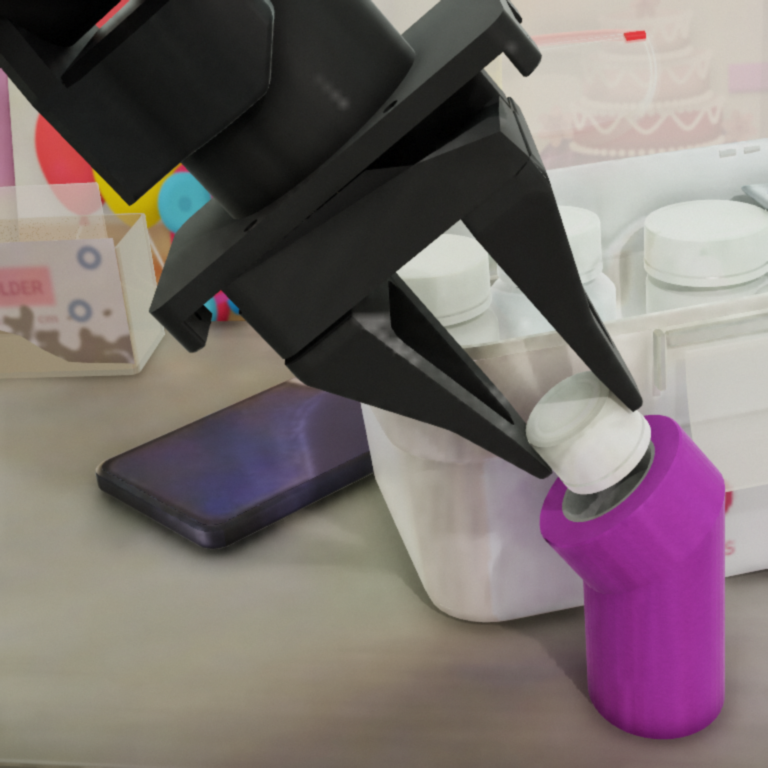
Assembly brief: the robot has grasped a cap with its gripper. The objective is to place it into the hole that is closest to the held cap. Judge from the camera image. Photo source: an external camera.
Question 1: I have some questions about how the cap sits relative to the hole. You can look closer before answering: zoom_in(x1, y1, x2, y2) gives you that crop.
zoom_in(550, 380, 740, 570)
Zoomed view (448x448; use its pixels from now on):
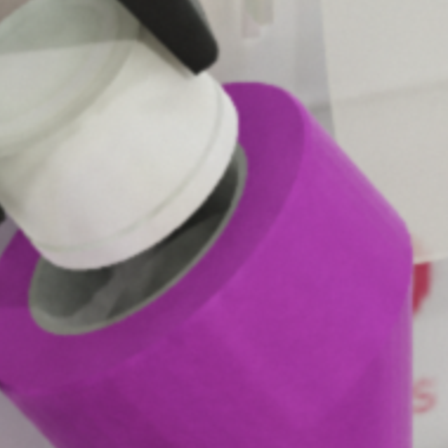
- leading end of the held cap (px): [133, 173]
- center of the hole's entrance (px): [136, 231]
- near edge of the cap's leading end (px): [180, 224]
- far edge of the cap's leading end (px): [89, 126]
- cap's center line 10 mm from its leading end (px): [81, 114]
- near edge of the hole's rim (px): [176, 276]
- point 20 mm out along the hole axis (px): [22, 108]
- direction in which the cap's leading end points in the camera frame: [0.62, 0.66, 0.43]
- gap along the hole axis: 7 mm
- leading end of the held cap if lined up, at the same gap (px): [99, 192]
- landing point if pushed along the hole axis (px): [170, 214]

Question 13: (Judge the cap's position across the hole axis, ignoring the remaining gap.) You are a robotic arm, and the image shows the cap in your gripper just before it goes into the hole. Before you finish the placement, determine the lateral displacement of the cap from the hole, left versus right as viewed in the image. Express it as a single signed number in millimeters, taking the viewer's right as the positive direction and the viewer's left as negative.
+4 mm

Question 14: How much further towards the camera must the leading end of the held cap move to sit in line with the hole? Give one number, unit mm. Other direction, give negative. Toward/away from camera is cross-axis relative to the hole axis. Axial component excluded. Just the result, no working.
-2

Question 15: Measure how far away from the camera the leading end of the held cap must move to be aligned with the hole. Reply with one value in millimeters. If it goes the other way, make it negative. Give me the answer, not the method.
2

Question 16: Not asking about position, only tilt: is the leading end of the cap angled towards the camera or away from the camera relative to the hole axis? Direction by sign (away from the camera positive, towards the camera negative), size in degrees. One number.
6

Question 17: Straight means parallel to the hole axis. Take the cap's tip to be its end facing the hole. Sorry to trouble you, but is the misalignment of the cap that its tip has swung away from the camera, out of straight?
Yes

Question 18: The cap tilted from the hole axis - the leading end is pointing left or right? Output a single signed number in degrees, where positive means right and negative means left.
-1
